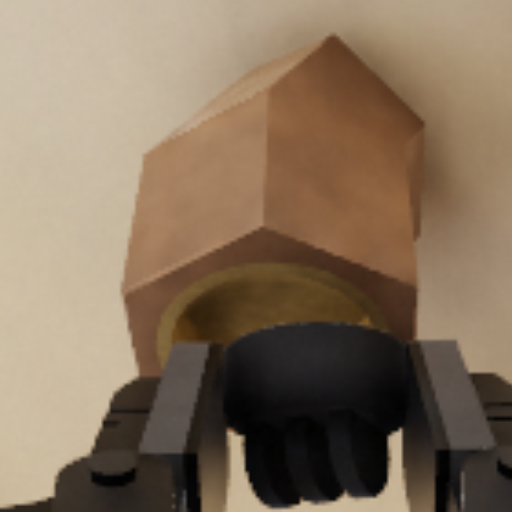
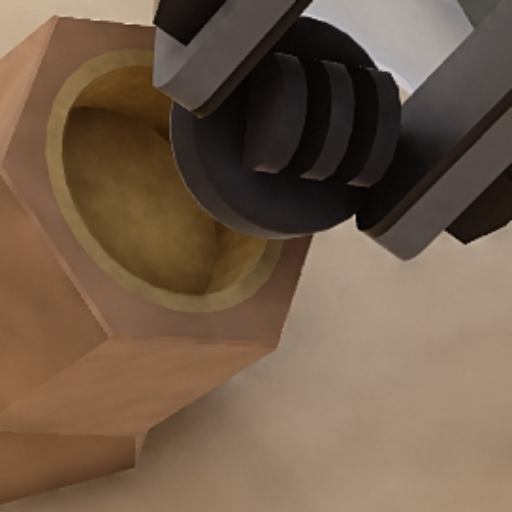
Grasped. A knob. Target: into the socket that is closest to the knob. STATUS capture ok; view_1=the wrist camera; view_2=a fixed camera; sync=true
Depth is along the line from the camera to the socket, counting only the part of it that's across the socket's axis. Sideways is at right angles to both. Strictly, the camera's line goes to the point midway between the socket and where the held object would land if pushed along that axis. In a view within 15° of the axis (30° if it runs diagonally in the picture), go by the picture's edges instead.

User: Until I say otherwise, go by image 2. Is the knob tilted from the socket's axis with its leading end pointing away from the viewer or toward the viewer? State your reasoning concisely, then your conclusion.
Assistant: Leading end at (267, 131)
20 mm back along its center line: (339, 113)
If it were straight, that would be at (362, 63)
The difference has a component of 39.3 px toward the viewer
At about 5.99 px/mm, that's 39.3 / 5.99 = 6.6 mm
Its rear end leans asin(6.6 / 20) = 19° that way, so its leading end points away from the viewer
Final answer: Away
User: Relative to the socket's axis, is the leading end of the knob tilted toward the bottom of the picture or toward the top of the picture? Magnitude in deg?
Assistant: 9° up
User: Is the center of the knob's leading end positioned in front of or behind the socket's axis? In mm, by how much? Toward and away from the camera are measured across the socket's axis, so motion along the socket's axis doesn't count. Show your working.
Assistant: Image 2: leading end at (267, 131), socket at (168, 179)
Image 1: leading end at (316, 357), socket at (273, 349)
Let g be the gap along the axis, d the offset away from image 2's camera, and s the offset downward in image 2
s ≈ 2.3 mm
In image 2 it looks 13.4 mm out along the axis: 0.67 g + 0.74 d = 13.4
In image 1 it looks 1.0 mm out along the axis: 0.73 g - 0.63 d + 0.27 s = 1.0
Solving: g = 9.1 mm, d = 9.9 mm
Final answer: 9.9 mm behind
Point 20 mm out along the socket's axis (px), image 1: (271, 454)
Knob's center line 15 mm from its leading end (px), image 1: (317, 460)
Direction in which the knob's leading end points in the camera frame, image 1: [-0.02, -0.89, 0.45]
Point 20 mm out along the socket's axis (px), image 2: (259, 113)
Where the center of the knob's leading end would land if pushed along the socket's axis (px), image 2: (226, 160)
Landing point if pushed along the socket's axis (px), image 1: (315, 311)
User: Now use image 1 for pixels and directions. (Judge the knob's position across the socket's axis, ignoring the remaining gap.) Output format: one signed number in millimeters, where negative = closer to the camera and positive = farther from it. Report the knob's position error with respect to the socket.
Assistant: -8.0
